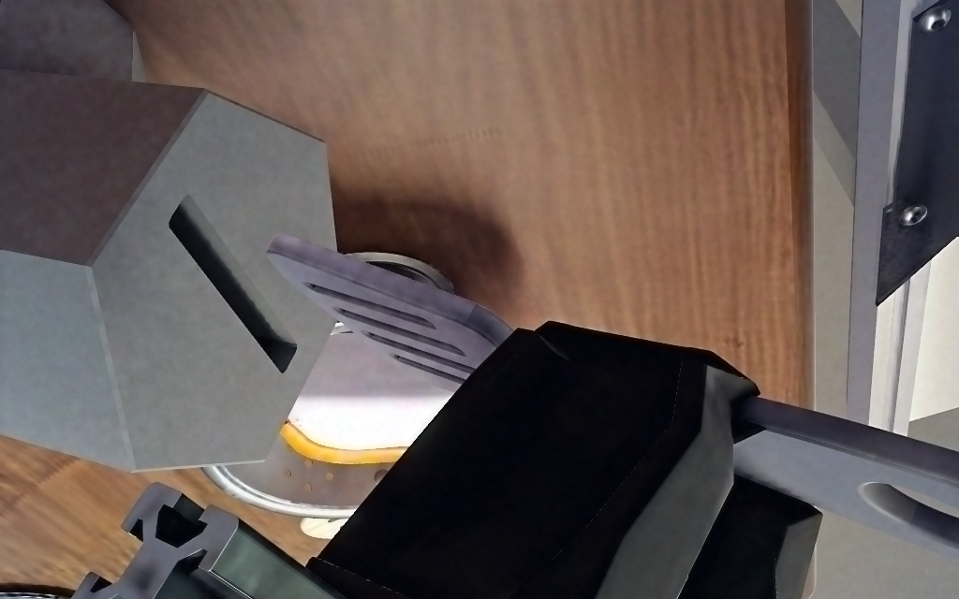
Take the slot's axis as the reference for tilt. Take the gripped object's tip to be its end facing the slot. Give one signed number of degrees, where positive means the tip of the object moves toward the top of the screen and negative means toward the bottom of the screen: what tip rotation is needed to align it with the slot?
-5.0
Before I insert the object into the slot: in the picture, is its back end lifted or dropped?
Dropped
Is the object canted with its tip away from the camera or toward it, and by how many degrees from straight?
Tip away from the camera, 17.1°
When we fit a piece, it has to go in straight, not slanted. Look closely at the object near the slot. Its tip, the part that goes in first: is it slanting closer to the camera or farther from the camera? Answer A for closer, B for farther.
B
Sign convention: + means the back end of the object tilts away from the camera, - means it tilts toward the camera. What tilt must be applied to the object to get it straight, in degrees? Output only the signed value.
+17.1
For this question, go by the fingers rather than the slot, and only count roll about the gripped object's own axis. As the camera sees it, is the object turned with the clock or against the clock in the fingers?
against
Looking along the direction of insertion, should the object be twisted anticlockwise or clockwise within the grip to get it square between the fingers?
clockwise
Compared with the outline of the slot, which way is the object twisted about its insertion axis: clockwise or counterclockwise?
It's twisted counterclockwise.
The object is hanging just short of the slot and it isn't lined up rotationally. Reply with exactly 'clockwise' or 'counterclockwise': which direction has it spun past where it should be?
counterclockwise
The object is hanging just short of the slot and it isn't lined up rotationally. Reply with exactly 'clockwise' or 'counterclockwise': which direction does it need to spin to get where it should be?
clockwise
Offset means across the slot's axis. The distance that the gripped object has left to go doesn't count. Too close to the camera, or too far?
Too close.
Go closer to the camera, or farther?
Farther.
